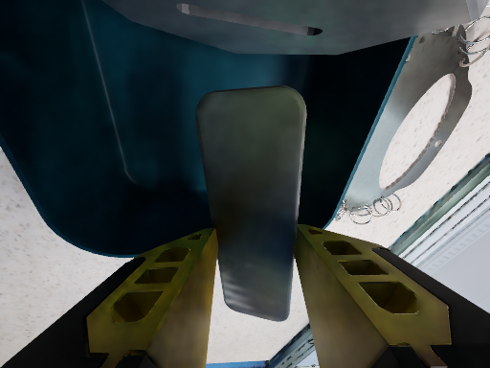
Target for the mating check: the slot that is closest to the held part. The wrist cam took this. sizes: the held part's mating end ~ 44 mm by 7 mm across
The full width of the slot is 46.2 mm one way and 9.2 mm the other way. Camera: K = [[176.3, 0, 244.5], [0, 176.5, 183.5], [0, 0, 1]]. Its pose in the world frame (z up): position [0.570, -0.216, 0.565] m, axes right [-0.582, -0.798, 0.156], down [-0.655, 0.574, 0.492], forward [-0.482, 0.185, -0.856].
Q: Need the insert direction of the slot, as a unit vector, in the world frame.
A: [0.74, -0.67, 0.00]
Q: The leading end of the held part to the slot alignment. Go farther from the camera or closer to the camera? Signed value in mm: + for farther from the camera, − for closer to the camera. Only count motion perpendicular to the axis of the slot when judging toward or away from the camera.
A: 0.3
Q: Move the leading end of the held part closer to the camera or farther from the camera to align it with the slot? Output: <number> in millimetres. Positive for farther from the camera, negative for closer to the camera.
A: 0.3
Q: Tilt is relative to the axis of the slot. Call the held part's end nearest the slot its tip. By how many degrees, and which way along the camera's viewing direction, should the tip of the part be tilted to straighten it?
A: 4° toward the camera
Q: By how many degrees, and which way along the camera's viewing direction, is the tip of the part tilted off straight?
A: 4° away from the camera
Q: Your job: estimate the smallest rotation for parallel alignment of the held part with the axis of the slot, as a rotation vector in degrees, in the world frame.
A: [-4, -4, -8]
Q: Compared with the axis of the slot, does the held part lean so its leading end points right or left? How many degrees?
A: 9° left
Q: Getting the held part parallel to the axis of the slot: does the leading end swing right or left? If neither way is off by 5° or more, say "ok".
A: Right
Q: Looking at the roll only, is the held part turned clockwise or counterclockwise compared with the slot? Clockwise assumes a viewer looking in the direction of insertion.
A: Counterclockwise
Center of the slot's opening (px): [253, 21]
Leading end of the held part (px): [246, 87]
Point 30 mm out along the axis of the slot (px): [243, 120]
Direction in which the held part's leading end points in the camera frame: [-0.05, -0.91, -0.41]
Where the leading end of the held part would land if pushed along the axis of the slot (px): [252, 21]
